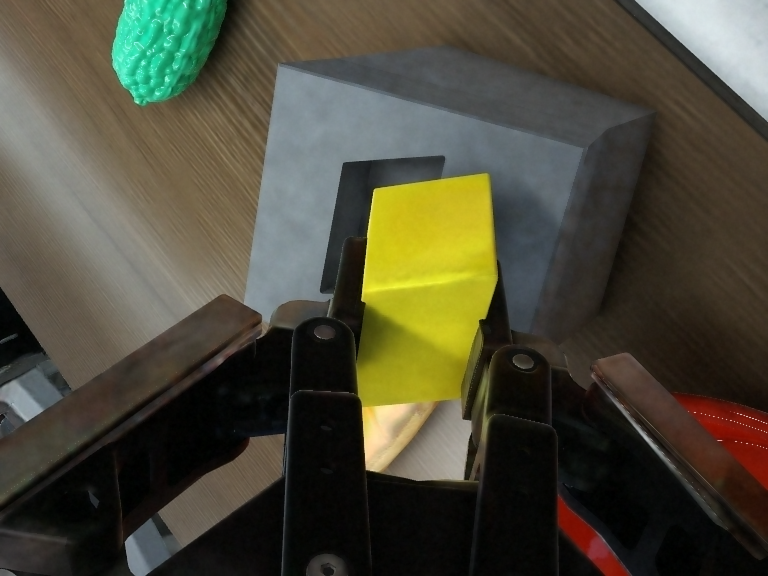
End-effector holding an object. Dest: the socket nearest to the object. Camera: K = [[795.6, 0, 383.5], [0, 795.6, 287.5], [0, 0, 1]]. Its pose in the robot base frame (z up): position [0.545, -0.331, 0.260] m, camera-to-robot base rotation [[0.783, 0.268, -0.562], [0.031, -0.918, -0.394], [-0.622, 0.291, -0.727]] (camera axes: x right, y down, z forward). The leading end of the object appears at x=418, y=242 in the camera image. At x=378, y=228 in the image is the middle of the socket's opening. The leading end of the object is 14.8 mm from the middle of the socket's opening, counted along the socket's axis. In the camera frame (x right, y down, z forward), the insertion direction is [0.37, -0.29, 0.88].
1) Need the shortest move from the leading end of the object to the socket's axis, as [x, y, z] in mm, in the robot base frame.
[-16.1, -2.2, 5.0]
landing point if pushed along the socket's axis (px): x=436, y=229
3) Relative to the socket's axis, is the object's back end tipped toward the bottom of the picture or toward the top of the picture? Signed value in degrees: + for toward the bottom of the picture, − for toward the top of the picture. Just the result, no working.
+24
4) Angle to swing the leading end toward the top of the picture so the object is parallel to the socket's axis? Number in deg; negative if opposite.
-24
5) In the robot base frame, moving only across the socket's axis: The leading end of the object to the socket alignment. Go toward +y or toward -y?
-y
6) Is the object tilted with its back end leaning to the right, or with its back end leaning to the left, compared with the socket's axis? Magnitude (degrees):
right, 16°
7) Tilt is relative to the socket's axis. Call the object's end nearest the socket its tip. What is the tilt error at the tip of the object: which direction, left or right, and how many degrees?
Left, 16°
